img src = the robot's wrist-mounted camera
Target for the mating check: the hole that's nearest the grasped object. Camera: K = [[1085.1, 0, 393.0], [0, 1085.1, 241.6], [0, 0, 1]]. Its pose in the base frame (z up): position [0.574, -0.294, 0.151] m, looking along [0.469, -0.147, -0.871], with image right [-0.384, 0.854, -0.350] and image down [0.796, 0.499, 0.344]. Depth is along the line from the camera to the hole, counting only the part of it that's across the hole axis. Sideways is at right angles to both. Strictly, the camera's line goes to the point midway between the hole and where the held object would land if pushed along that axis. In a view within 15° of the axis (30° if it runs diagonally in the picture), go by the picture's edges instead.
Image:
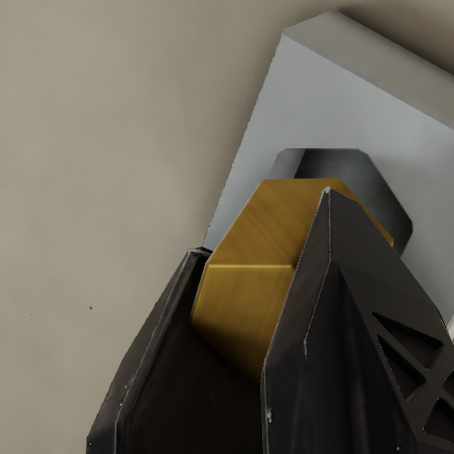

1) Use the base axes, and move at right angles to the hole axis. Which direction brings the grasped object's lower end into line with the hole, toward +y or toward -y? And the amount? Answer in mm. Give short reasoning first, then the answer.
Move toward the bottom of the picture ≈ -0.3 mm, along [0.39, 0.92, 0.00]
Move away from the viewer ≈ -0.1 mm, along [0.92, -0.39, 0.00]
y: -0.3 × 0.92 + -0.1 × -0.39 = -0.2 mm
Final answer: 0.2 mm -y
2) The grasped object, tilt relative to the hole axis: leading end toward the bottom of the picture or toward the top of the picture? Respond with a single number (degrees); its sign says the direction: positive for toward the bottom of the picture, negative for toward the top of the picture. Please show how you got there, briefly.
Leading end at [317, 237]
20 mm back along its center line: [267, 328]
If it were straight, that would be at [250, 292]
The difference has a component of 38.5 px toward the bottom of the picture
At about 8.08 px/mm, that's 38.5 / 8.08 = 4.8 mm
Its back end leans asin(4.8 / 20) = 14° that way, so its leading end points toward the top of the picture
Final answer: -14
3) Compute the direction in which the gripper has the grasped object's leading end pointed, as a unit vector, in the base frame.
[-0.19, -0.18, -0.97]
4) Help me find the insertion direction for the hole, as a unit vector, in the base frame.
[0.00, 0.00, -1.00]
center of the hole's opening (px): [330, 223]
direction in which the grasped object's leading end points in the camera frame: [0.26, -0.57, 0.78]
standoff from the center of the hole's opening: 4.8 mm
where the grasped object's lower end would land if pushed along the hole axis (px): [331, 225]
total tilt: 15 degrees
